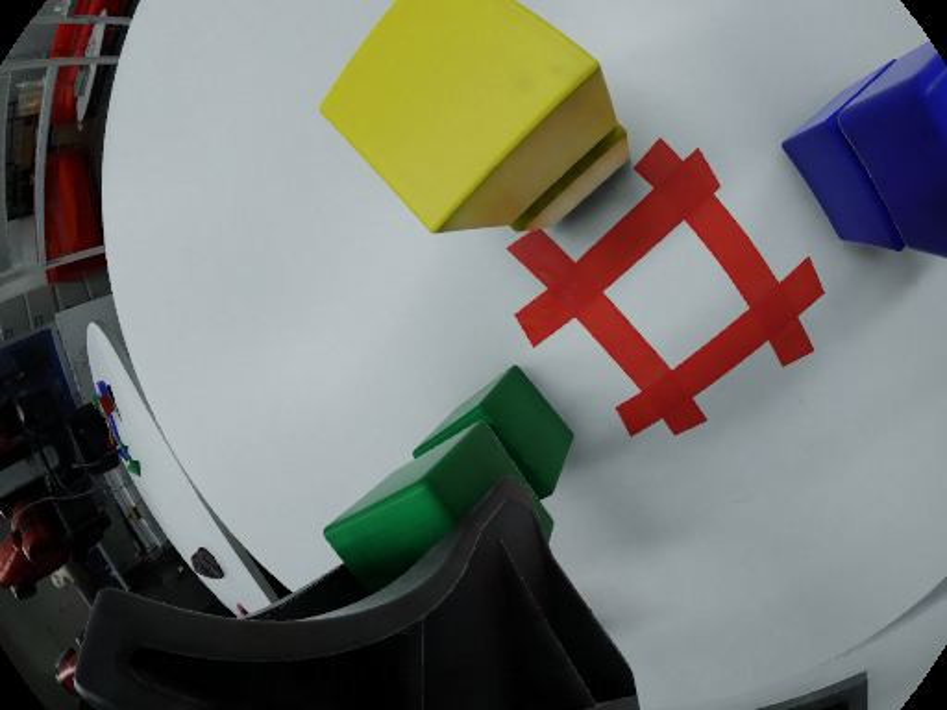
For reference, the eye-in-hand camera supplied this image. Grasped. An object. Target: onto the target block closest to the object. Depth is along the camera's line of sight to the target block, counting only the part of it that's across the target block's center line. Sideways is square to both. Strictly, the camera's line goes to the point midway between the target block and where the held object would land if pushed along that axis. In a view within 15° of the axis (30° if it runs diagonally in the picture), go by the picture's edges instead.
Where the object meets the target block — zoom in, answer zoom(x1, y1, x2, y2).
zoom(310, 310, 620, 620)
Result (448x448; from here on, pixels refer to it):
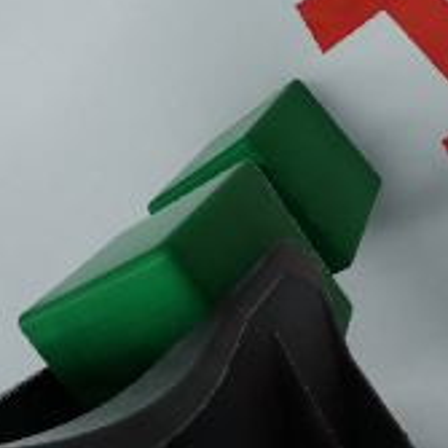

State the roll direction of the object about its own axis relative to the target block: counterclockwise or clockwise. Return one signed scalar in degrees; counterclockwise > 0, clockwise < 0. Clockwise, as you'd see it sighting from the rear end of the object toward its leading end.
-4

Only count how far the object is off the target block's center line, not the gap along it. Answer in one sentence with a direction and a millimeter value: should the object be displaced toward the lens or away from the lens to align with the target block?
It should be displaced 6 mm away from the lens.

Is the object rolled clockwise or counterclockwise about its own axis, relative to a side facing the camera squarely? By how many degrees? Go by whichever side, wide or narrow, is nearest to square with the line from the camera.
clockwise, 24°

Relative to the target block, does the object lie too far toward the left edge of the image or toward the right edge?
It lies too far toward the right edge.

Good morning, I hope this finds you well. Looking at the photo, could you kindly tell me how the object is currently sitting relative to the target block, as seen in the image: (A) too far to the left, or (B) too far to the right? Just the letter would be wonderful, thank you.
B

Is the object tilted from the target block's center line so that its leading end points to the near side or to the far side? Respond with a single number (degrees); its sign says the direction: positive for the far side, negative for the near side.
12

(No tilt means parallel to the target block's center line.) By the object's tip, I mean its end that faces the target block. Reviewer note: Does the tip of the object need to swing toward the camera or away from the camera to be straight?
The tip needs to swing 12° toward the camera.

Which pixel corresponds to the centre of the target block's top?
[240, 239]

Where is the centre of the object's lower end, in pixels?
[232, 271]

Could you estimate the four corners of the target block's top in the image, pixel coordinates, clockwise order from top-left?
[143, 210], [241, 140], [352, 269], [240, 316]

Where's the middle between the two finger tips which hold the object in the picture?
[209, 289]

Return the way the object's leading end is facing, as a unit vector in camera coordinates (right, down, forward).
[0.34, -0.17, 0.93]

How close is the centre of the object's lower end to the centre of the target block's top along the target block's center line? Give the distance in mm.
17 mm

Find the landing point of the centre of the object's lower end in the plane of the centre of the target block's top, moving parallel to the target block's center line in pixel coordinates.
[256, 234]

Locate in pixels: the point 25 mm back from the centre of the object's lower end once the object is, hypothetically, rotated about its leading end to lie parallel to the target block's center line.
[189, 333]

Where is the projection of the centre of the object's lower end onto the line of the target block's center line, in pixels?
[215, 275]
